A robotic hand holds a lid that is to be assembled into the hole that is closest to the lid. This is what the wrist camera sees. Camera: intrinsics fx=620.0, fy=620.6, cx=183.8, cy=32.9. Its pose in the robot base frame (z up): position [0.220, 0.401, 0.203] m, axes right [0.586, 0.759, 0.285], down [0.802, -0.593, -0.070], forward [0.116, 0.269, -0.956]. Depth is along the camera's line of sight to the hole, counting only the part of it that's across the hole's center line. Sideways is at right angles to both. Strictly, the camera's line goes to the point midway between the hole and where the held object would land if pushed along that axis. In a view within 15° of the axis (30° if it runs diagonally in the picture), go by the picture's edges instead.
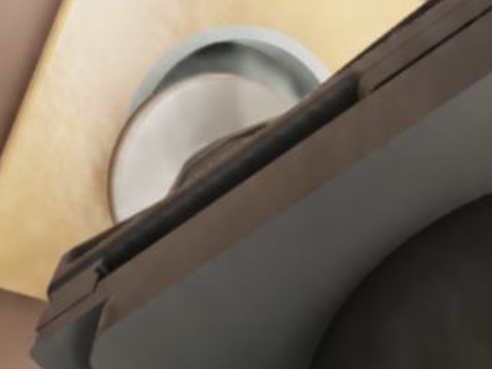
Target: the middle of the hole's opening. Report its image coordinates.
(243, 146)
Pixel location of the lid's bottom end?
(213, 180)
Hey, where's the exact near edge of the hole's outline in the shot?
(144, 109)
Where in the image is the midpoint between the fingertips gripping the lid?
(230, 182)
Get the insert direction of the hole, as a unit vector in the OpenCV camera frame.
[-0.28, 0.07, 0.96]
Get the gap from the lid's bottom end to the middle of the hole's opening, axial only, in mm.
4.4 mm
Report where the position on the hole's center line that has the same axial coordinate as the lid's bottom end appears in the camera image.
(248, 148)
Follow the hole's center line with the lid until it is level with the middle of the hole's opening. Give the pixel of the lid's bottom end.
(208, 177)
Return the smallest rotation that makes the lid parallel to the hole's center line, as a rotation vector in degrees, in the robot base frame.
[-1, -1, 0]
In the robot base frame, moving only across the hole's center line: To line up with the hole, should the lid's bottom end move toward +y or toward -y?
+y
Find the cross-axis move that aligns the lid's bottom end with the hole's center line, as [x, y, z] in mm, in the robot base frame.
[-0.2, 13.8, 0.0]
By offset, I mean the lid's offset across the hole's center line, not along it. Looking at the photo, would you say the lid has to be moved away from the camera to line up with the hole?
Yes
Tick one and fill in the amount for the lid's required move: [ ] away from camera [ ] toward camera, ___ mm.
Away from camera, 7.1 mm
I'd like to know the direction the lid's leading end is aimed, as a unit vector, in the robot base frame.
[-0.01, 0.01, -1.00]
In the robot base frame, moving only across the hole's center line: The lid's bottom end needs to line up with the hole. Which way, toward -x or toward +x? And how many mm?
-x, 0.2 mm
